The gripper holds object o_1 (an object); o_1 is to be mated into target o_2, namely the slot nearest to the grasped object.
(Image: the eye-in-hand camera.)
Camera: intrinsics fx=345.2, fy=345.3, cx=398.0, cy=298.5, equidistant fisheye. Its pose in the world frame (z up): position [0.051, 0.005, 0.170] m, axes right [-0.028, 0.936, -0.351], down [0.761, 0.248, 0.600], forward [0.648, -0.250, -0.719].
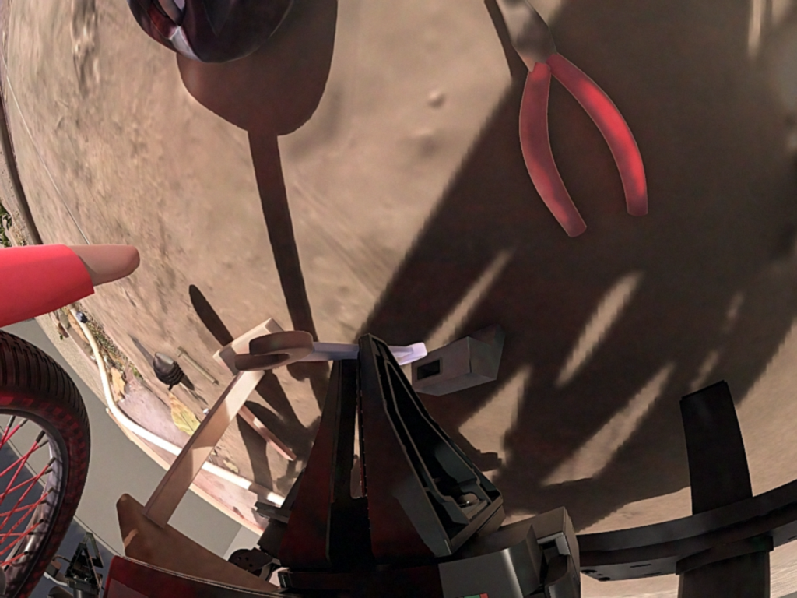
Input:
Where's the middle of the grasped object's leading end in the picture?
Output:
[416, 353]
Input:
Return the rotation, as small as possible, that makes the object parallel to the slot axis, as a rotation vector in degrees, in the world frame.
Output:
[22, -5, 20]
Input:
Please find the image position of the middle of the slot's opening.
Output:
[428, 370]
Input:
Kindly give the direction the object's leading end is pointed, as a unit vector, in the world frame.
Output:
[0.68, 0.17, -0.71]
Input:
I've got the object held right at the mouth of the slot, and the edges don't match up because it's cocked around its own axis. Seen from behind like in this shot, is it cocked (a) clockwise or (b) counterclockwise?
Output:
b
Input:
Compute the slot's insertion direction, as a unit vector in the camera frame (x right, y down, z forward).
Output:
[0.75, 0.32, 0.58]
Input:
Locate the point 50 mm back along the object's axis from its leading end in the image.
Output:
[376, 354]
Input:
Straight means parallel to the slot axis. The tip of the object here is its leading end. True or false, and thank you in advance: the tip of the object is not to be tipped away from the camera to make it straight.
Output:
True
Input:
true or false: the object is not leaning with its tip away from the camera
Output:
false
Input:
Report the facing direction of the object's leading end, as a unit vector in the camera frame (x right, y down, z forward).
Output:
[0.38, 0.14, 0.91]
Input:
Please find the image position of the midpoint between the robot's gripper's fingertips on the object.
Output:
[358, 349]
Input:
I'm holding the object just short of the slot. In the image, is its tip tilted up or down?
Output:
Up
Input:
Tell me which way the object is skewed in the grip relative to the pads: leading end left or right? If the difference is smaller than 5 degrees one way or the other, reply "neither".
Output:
neither
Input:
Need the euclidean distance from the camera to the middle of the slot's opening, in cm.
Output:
20.7 cm
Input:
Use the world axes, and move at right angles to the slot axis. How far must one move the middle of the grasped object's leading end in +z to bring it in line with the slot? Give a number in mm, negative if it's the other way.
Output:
4.5
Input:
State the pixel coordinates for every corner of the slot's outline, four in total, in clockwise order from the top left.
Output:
[416, 367], [439, 359], [440, 372], [417, 380]
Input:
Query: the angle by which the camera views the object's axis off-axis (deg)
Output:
20 degrees
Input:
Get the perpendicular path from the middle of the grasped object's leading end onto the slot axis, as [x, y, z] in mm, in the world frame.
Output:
[5.9, -2.0, 4.5]
